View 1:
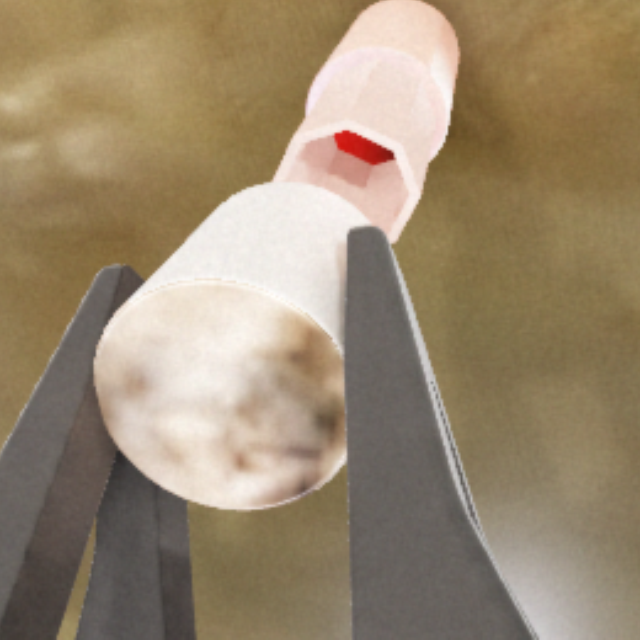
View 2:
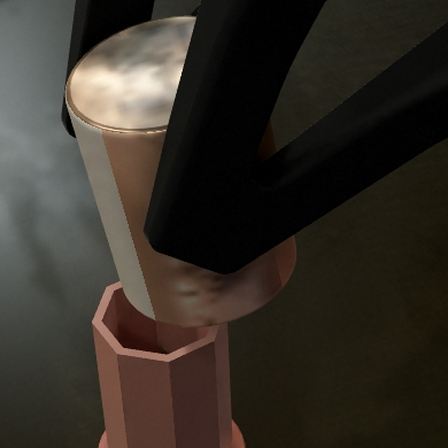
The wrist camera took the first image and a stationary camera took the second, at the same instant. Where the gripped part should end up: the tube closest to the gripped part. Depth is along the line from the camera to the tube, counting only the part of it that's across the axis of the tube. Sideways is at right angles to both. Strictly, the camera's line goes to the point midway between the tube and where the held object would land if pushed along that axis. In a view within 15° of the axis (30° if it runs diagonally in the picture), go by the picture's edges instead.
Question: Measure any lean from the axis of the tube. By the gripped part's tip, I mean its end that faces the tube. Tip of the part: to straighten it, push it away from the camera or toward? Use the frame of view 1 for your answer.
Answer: Toward

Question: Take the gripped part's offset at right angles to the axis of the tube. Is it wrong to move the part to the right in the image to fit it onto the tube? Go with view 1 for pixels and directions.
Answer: No

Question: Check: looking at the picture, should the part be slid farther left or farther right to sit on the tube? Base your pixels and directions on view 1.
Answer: Farther right

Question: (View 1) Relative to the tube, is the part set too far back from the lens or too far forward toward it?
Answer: Too far back from the lens, 8.7 mm.
